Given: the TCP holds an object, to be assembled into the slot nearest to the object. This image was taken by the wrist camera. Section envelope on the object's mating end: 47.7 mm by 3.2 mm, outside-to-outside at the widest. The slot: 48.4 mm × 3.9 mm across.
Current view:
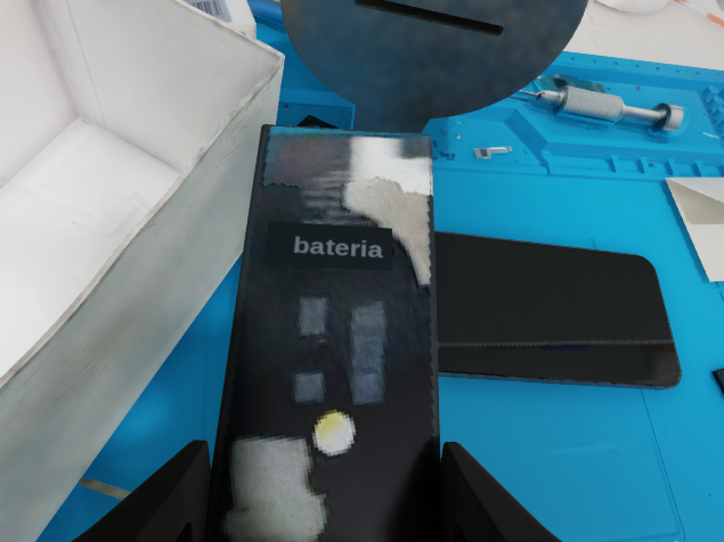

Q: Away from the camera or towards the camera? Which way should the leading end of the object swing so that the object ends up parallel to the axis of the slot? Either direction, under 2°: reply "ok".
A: ok
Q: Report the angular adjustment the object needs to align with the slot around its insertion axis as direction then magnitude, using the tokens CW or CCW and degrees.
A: CW 8.2
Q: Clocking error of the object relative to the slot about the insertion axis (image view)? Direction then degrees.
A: CCW 8.2 deg
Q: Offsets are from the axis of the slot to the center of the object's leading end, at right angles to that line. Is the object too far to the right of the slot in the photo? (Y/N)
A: N
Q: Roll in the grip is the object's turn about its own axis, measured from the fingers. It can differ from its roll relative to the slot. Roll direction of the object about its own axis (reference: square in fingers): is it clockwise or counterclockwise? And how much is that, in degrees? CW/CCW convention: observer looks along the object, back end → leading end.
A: clockwise, 0.7°
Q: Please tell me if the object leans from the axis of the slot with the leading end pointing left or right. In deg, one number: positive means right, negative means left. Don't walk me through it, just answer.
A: -0.6
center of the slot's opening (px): (430, 16)
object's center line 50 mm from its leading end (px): (337, 295)
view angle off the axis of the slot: 38.6°
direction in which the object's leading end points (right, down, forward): [0.04, -0.91, 0.41]
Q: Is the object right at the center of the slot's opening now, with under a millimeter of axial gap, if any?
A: no
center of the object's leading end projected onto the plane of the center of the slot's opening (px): (355, 17)
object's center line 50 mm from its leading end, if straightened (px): (335, 294)
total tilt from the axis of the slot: 0.9°
